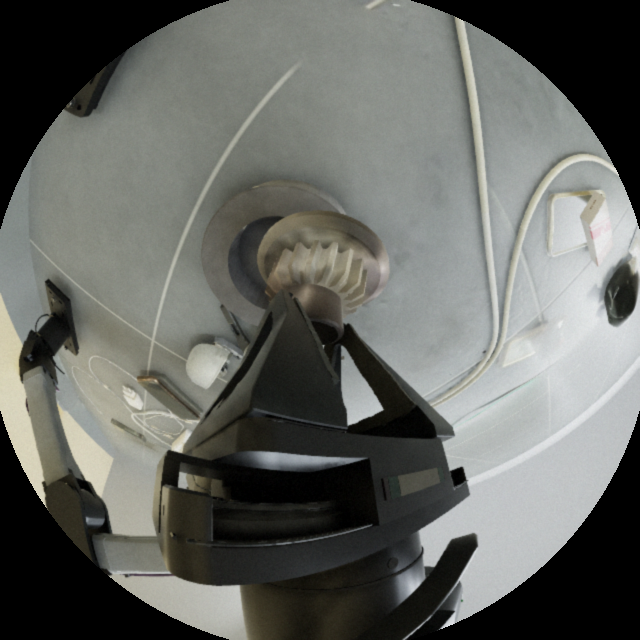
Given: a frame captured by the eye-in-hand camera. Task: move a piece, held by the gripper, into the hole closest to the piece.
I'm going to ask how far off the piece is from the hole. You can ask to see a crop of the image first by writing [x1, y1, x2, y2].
[150, 20, 500, 370]
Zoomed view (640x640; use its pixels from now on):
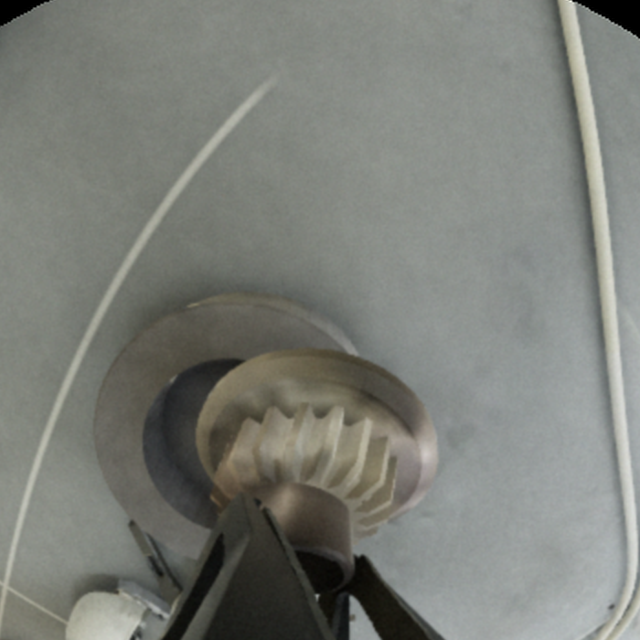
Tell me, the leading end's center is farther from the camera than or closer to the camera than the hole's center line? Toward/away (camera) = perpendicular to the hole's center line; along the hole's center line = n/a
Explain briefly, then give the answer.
Leading end at (315, 450), hole at (231, 455)
Gap along the axis ≈ 33.5 mm
Pushed straight in, it lands at (316, 414)
Its miss has a component of 60.0 px closer to the camera
Scale that way ≈ 2.19 px/mm
Offset = 60.0 / 2.19 = 27.4 mm
So: Closer
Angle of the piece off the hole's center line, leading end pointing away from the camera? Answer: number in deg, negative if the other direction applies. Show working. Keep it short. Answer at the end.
If it were straight, the piece would be seen about 26° from end-on
It's seen about 46° from end-on
Its tail end leans 46 - 26 = 20° farther from the camera, so its leading end points closer to the camera
So: -20
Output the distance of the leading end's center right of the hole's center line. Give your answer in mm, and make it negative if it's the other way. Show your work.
Leading end at (315, 450), hole at (231, 455)
Gap along the axis ≈ 33.5 mm
Pushed straight in, it lands at (316, 414)
Its miss has a component of 73.2 px right
Scale that way ≈ 2.42 px/mm
Offset = 73.2 / 2.42 = 30.2 mm
So: +30.2
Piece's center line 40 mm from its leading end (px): (296, 555)
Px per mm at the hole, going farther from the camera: 2.0
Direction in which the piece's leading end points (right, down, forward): [0.14, -0.85, 0.50]
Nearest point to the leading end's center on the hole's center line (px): (214, 497)
